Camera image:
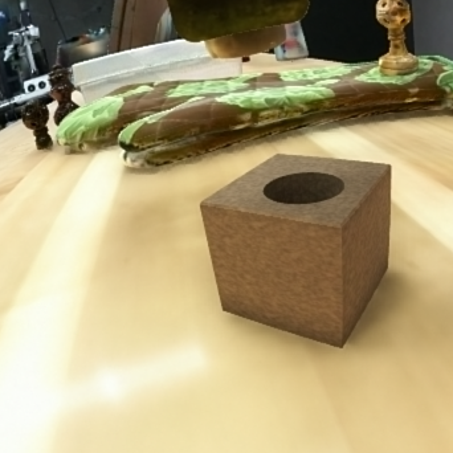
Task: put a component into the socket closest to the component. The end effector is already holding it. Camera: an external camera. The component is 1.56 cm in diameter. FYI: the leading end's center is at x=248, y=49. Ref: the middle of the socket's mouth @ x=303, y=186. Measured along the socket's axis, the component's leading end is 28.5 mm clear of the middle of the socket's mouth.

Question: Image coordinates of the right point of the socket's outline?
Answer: x=344, y=183
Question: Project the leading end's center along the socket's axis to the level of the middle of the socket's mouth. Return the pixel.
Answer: x=266, y=184
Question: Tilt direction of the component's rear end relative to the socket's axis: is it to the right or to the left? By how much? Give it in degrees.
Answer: left, 4 degrees
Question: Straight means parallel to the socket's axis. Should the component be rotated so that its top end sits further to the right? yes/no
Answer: yes
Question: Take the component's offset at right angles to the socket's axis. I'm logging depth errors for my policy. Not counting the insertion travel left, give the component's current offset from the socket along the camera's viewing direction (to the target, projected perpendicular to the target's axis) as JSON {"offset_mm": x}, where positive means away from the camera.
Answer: {"offset_mm": 3.1}
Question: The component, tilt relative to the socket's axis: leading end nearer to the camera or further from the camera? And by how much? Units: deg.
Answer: further, 13 degrees
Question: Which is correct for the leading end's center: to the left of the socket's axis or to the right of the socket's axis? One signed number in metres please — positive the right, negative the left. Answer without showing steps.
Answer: -0.0078
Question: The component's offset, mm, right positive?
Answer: -7.8 mm
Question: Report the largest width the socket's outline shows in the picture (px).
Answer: 82 px
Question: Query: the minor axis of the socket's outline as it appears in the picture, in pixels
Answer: 31 px
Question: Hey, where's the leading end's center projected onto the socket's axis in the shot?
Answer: x=289, y=45
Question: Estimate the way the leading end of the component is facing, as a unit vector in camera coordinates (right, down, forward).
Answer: [0.20, 0.73, 0.66]
